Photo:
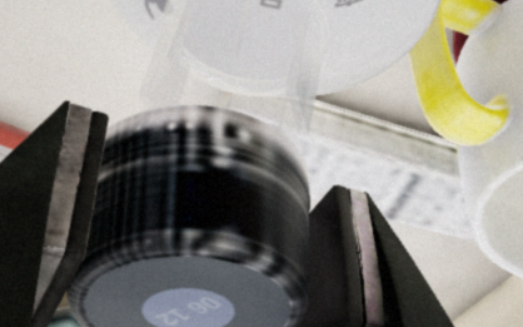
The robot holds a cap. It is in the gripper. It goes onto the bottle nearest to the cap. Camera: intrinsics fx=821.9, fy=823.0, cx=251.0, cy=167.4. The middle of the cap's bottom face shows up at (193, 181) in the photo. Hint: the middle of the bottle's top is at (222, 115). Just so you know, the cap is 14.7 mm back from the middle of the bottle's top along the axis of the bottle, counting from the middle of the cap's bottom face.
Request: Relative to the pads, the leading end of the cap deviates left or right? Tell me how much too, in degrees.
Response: 1 degree right

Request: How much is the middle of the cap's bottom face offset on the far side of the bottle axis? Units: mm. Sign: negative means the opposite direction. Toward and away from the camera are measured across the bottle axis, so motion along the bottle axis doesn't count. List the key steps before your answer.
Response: Leading end at (193, 181), bottle at (222, 115)
Gap along the axis ≈ 14.7 mm
Pushed straight on, it lands at (215, 106)
Its miss has a component of 7.0 px closer to the camera
Scale that way ≈ 4.48 px/mm
Offset = 7.0 / 4.48 = 1.6 mm
=> -1.6

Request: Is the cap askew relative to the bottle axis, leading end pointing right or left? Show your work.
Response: Leading end at (193, 181)
20 mm back along its center line: (187, 309)
If it were straight, that would be at (158, 305)
The difference has a component of 29.3 px right
At about 8.1 px/mm, that's 29.3 / 8.1 = 3.6 mm
Its tail end leans asin(3.6 / 20) = 10° that way, so its leading end points left
=> left

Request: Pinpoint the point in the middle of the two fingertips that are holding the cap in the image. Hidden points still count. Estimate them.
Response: (185, 211)

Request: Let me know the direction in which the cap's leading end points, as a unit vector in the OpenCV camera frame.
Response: [-0.01, -0.78, 0.62]

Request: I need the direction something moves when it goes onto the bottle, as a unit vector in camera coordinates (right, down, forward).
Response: [0.17, -0.76, 0.63]

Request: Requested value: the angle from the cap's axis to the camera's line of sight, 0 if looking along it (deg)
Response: 53

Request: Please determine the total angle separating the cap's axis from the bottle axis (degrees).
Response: 10
